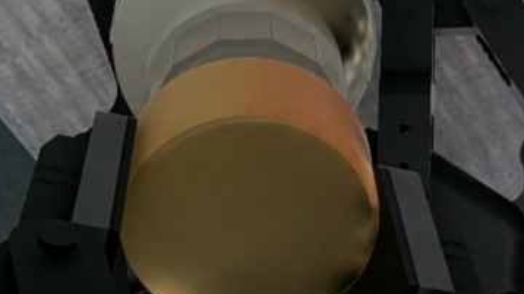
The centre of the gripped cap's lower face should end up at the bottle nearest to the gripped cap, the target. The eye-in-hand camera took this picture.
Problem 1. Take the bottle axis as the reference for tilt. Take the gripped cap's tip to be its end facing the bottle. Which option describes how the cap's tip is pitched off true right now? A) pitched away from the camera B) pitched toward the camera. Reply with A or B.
B
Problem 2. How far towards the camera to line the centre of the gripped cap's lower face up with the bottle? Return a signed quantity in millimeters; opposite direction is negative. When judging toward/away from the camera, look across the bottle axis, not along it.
0.7
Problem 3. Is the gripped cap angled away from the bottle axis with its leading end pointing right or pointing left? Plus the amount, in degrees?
0.3 deg left
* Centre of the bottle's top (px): [246, 131]
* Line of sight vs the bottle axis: 24.7 deg
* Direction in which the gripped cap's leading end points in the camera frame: [0.00, -0.53, 0.85]
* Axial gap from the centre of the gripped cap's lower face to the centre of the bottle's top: 13.0 mm
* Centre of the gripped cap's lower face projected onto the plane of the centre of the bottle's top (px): [246, 134]
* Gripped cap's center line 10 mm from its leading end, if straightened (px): [247, 196]
